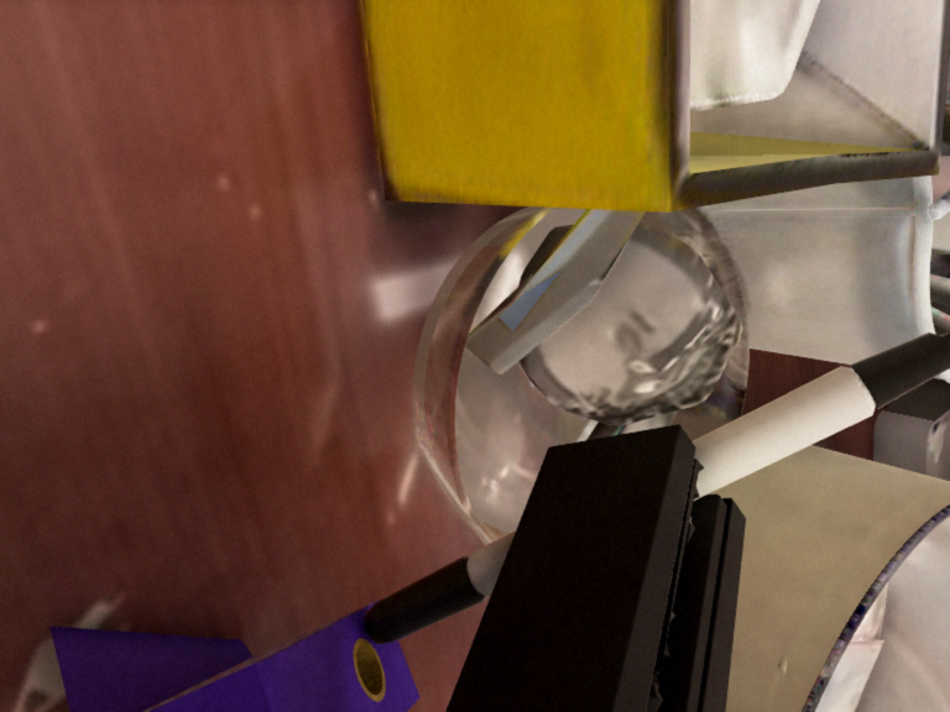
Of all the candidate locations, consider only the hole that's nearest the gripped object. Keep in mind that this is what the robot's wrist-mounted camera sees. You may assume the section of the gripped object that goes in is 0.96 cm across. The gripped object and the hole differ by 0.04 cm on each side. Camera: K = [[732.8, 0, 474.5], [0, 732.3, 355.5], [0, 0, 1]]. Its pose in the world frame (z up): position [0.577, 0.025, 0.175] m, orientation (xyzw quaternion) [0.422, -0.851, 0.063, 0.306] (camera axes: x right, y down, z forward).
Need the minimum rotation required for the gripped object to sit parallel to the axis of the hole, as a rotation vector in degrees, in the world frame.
[6, -5, -7]
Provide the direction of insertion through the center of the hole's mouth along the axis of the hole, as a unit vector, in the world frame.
[0.00, 0.83, -0.56]
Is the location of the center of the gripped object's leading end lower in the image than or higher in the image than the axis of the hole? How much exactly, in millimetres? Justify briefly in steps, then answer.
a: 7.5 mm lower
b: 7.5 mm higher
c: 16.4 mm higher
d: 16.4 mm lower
Leading end at (372,628), hole at (369,669)
Gap along the axis ≈ 1.6 mm
Pushed straight in, it lands at (366,630)
Its miss has a component of 36.7 px up in the image
Scale that way ≈ 4.89 px/mm
Offset = 36.7 / 4.89 = 7.5 mm
Answer: b
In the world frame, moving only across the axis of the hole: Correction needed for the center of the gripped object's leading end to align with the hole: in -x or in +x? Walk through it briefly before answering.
Move down in the image ≈ 7.5 mm, along [-0.70, 0.40, 0.59]
Move away from the camera ≈ -4.6 mm, along [-0.71, -0.39, -0.58]
x: 7.5 × -0.7 + -4.6 × -0.71 = -2.0 mm
Answer: -x
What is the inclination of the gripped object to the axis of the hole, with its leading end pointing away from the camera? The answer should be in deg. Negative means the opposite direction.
+10
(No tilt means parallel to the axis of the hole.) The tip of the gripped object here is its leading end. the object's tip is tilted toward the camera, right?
no
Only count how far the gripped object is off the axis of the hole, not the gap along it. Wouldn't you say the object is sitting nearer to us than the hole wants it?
No
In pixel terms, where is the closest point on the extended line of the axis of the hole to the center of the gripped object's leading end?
(376,666)
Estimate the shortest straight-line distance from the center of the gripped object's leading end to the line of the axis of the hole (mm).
8.8
